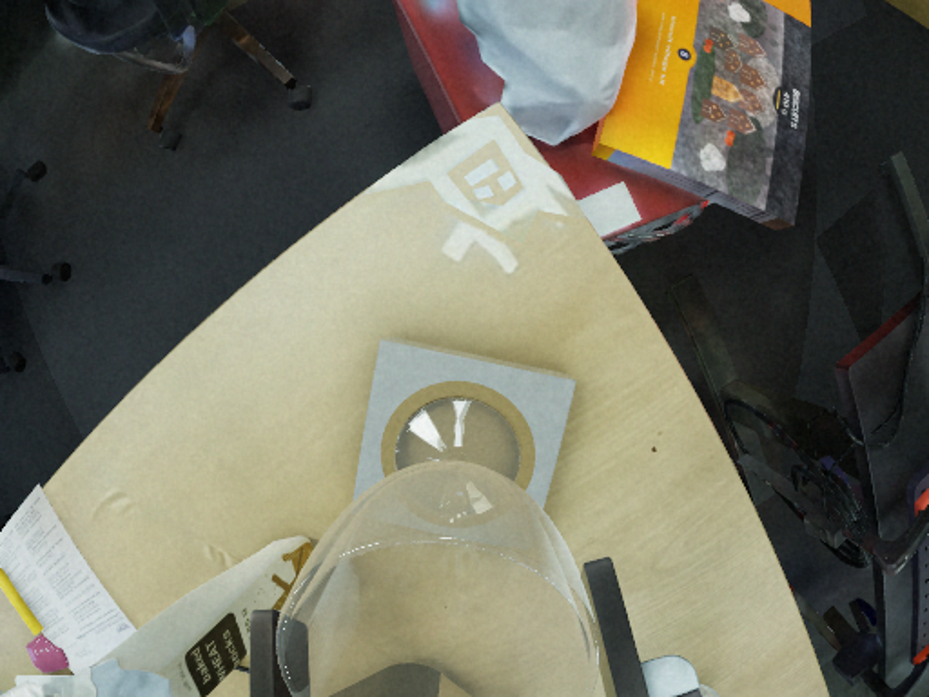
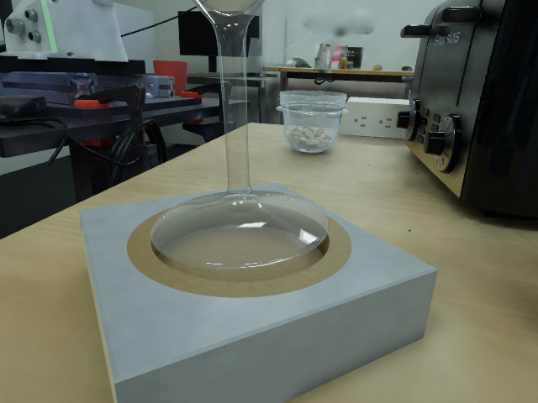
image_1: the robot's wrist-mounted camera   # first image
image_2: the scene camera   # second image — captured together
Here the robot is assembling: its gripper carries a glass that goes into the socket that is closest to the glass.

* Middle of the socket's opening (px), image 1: (457, 457)
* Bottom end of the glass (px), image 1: (457, 459)
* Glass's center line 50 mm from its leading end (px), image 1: (454, 483)
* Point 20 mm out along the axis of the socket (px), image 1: (455, 467)
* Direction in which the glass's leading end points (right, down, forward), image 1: [0.01, -0.03, 1.00]
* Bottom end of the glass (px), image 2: (241, 224)
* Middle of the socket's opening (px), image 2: (241, 233)
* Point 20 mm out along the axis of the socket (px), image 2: (242, 193)
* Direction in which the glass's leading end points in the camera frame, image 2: [0.02, 0.93, 0.36]
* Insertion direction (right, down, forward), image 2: [-0.03, 0.94, 0.35]
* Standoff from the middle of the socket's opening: 4.8 mm
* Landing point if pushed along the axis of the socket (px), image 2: (241, 233)
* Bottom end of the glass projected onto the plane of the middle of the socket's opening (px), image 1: (457, 457)

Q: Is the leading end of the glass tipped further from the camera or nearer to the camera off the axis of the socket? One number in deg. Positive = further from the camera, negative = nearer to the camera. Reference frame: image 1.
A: 3

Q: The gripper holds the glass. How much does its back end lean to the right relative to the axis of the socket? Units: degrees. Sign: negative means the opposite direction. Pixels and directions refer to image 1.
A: 1

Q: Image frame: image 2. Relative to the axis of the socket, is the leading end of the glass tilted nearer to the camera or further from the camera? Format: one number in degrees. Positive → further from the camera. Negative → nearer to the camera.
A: 1

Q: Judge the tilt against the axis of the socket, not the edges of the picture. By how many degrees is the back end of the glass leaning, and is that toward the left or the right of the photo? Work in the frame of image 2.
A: 3°, toward the left.
